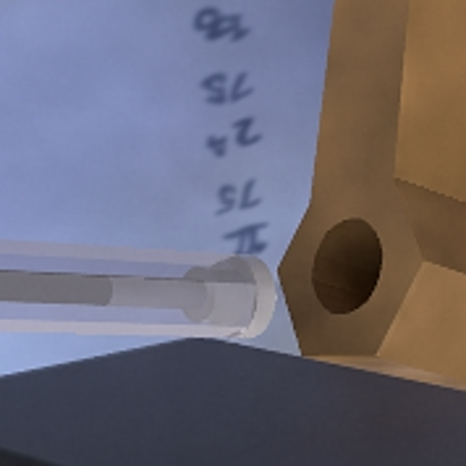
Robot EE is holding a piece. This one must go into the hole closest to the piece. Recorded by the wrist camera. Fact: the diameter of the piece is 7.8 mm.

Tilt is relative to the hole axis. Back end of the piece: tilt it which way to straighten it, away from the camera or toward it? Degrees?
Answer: Away from the camera, 2°
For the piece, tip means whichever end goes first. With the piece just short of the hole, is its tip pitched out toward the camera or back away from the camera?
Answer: Back away from the camera
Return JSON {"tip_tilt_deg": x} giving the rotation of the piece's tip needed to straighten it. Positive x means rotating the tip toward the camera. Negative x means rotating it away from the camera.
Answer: {"tip_tilt_deg": 2}
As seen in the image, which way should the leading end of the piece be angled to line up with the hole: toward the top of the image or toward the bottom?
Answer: bottom
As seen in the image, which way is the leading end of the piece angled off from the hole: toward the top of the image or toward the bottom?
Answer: top
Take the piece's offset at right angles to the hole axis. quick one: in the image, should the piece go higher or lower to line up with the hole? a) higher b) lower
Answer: a
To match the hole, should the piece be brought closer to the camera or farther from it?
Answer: Closer
